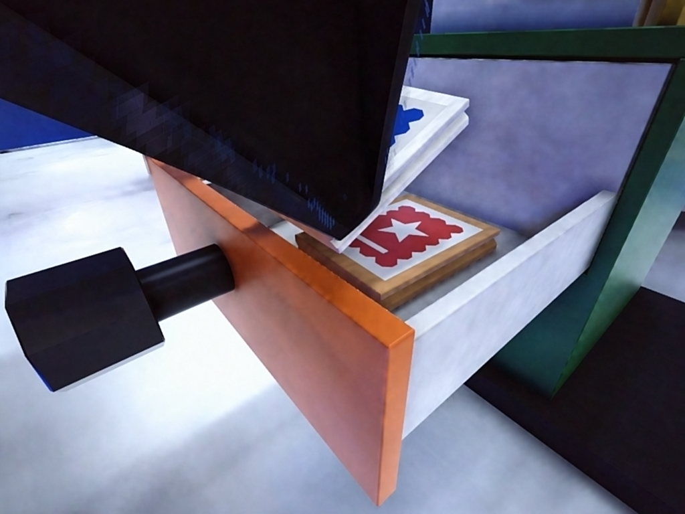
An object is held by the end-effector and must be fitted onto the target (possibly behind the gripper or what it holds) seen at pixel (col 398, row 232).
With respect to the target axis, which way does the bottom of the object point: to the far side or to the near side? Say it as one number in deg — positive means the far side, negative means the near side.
+22
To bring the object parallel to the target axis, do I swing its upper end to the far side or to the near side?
far side
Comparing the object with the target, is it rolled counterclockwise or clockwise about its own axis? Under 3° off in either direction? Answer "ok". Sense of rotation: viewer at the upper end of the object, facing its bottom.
counterclockwise
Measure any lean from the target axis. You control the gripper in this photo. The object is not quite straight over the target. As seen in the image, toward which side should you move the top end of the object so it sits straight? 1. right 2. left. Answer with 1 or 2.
1
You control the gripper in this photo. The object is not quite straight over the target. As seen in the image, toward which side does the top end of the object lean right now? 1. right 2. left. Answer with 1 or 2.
2
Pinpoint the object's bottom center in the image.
[353, 161]
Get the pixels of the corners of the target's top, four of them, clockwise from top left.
[294, 234], [409, 193], [503, 230], [379, 295]
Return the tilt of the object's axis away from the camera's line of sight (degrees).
53
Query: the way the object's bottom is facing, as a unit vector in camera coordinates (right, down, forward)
[0.25, 0.58, 0.77]
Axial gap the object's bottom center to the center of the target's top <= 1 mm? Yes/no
no
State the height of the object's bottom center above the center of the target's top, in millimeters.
18
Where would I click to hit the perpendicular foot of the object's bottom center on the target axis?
[403, 160]
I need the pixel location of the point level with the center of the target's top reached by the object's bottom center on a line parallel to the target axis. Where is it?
[353, 232]
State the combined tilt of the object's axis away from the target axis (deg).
25
